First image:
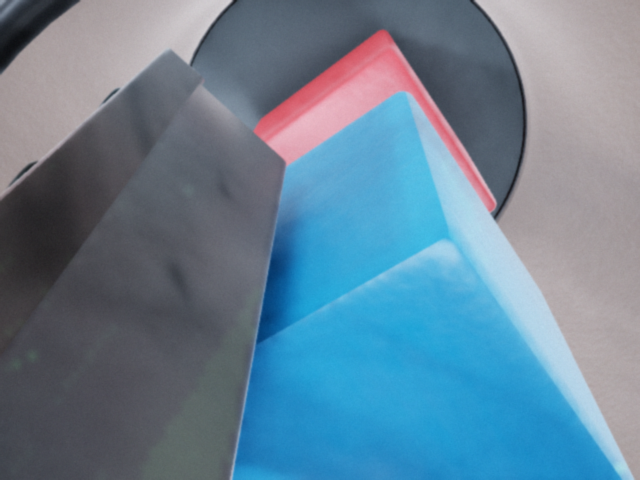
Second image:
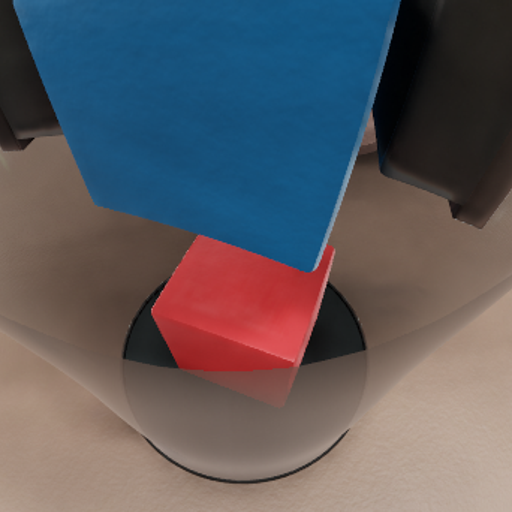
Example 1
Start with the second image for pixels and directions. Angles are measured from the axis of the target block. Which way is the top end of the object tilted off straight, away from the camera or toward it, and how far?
Toward the camera, 4 degrees
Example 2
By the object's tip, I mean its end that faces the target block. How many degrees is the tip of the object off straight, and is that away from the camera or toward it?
4°, away from the camera
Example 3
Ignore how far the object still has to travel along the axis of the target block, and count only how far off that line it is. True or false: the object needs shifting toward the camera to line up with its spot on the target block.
False
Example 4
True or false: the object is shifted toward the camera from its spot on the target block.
True
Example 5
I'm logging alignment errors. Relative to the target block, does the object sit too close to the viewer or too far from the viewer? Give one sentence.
It sits too close to the viewer.
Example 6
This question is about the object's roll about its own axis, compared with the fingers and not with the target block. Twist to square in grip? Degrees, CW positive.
-10°
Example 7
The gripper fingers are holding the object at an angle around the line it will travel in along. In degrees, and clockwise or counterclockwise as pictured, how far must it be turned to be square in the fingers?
10 degrees, counterclockwise
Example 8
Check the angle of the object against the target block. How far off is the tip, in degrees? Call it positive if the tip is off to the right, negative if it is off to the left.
-4°
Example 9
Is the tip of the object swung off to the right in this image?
No.
